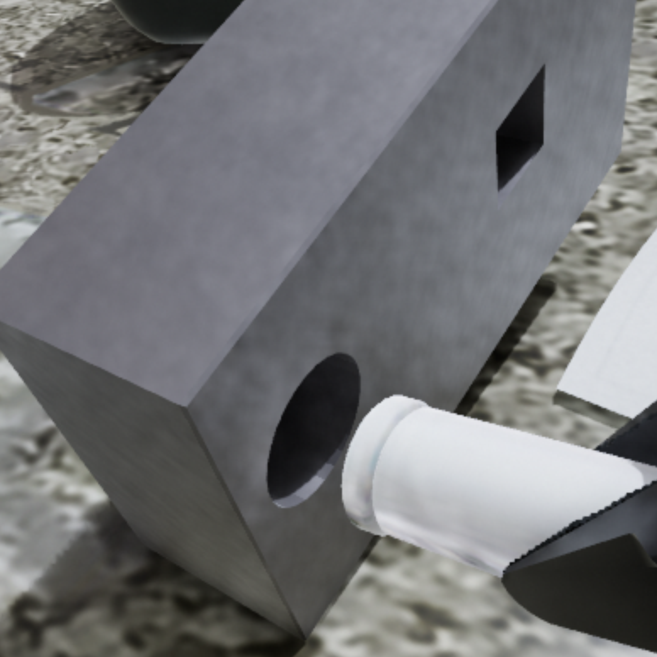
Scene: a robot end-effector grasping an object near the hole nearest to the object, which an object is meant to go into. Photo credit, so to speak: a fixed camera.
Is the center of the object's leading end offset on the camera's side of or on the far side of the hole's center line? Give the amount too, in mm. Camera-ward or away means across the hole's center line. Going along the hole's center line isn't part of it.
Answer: 0.3 mm to the far side

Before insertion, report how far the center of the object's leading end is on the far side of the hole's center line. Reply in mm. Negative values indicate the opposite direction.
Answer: 0.3

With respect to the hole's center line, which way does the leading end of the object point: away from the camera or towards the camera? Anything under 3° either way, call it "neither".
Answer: away

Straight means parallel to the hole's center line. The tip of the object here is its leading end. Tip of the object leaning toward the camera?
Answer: No

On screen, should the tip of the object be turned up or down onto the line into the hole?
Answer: up
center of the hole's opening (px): x=315, y=431
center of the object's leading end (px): x=378, y=461
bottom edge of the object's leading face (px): x=356, y=527
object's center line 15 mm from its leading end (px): x=486, y=496
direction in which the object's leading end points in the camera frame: [-0.70, -0.23, 0.67]

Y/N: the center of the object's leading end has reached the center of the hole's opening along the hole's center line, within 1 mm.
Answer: no
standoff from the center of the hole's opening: 9.8 mm
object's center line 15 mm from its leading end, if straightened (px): x=487, y=509
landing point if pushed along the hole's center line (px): x=315, y=433
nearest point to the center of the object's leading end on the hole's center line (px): x=379, y=459
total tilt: 10°
